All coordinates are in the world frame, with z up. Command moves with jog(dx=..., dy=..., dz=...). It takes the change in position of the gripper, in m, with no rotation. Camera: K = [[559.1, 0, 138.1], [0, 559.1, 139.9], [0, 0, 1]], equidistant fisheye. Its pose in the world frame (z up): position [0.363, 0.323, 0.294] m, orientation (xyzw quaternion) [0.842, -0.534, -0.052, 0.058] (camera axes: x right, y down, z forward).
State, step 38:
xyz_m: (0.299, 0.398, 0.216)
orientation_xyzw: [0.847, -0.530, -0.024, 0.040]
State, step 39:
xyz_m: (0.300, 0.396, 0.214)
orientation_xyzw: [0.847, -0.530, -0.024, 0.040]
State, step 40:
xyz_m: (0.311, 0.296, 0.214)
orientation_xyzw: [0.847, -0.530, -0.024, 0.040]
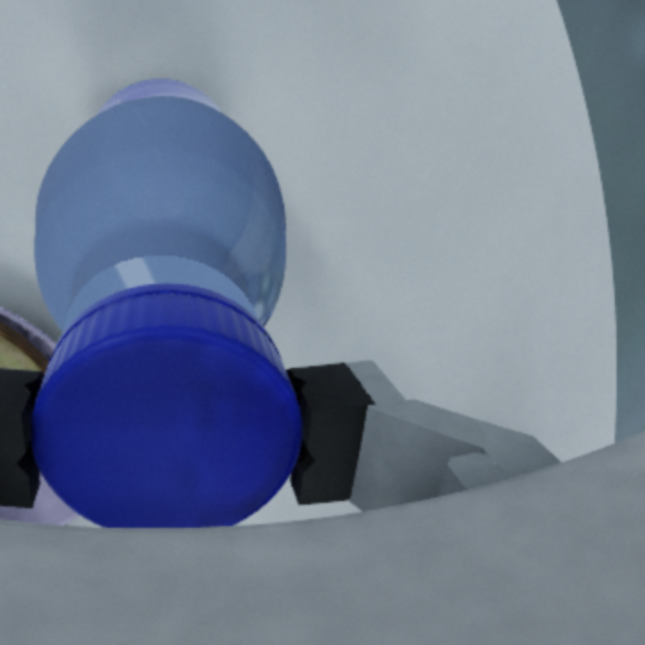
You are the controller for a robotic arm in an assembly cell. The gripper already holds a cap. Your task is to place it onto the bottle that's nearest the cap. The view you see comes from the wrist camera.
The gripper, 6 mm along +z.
jog(dx=0.000, dy=0.000, dz=0.006)

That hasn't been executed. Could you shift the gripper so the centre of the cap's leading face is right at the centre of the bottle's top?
jog(dx=0.006, dy=0.003, dz=-0.004)
